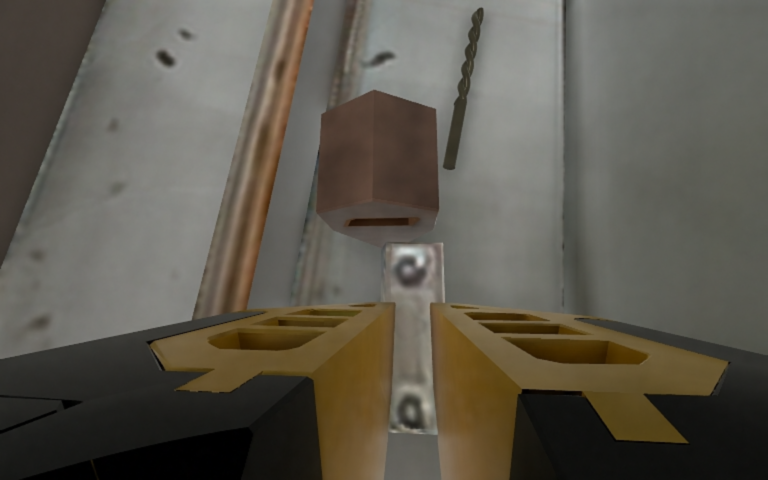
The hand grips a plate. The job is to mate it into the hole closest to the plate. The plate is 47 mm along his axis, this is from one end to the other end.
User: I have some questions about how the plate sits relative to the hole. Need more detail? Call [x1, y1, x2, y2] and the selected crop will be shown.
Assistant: [170, 120, 530, 480]
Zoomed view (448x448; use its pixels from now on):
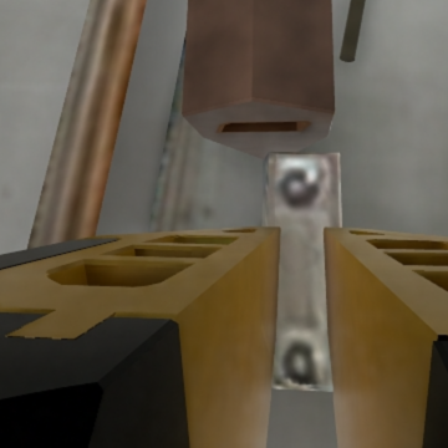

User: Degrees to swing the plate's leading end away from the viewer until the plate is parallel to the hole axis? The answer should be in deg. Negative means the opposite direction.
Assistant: -1

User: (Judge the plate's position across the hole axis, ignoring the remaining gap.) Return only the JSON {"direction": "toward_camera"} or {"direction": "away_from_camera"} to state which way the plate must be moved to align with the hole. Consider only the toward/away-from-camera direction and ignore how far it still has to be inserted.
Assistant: {"direction": "toward_camera"}

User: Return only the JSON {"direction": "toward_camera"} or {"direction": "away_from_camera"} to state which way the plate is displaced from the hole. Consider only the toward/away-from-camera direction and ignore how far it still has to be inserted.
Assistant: {"direction": "away_from_camera"}

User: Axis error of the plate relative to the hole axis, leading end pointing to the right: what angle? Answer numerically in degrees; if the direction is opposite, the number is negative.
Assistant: 0
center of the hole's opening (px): [261, 127]
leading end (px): [300, 152]
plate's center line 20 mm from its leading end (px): [301, 248]
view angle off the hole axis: 74°
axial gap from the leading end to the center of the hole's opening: 0.0050 m
